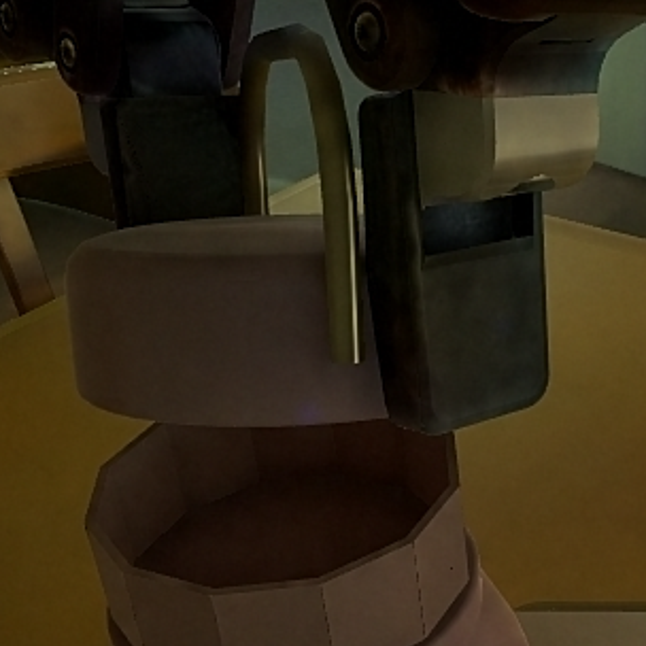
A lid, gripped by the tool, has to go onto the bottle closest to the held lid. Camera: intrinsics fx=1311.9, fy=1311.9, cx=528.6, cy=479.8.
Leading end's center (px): [302, 375]
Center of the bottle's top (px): [276, 475]
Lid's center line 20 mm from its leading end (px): [292, 230]
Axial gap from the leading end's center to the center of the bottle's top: 14 mm
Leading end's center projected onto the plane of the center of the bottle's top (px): [315, 457]
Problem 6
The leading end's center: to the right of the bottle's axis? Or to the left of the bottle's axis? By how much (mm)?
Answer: 6 mm right
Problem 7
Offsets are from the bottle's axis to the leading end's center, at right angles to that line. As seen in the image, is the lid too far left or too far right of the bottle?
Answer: Too far right
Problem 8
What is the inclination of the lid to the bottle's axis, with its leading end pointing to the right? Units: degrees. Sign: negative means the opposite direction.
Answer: -6.1
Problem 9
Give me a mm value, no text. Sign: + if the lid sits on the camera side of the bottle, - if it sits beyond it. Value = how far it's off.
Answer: -3
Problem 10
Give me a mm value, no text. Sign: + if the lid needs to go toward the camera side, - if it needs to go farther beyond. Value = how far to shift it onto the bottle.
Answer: 3
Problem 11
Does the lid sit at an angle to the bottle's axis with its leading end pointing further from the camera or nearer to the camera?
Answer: Nearer
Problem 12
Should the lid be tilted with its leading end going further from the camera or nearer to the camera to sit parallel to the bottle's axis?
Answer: Further
